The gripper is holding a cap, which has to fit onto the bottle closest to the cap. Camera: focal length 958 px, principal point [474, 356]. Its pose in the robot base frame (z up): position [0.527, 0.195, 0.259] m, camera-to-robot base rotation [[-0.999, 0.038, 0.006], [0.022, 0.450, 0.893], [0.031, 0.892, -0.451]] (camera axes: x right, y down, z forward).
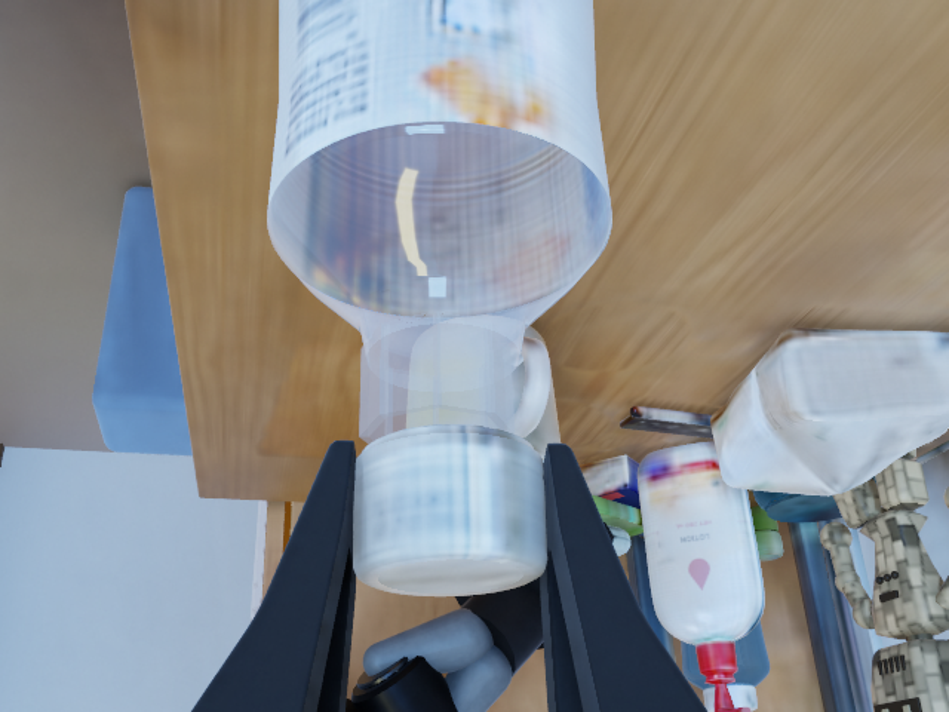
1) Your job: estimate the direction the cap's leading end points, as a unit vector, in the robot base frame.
[0.00, -0.01, -1.00]

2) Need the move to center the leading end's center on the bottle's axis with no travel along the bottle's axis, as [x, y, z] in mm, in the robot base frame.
[1.6, -1.9, 0.0]

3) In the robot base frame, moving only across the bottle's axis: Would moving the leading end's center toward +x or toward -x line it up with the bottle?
+x

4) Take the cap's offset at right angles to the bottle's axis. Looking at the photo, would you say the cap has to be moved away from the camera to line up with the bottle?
No

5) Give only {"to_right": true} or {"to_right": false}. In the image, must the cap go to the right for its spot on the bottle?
{"to_right": false}

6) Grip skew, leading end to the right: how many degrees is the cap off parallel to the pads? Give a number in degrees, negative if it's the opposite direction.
-2

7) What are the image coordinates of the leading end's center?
[448, 454]

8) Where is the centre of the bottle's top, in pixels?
[437, 435]

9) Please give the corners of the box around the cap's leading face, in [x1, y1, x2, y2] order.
[360, 421, 534, 482]

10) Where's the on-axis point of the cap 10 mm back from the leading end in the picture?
[449, 516]

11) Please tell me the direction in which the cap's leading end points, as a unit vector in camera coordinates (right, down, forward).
[-0.03, -0.90, 0.44]

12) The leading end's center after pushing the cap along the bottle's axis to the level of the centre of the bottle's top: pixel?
[447, 439]

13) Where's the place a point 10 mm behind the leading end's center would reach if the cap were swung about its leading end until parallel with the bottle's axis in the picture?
[449, 516]
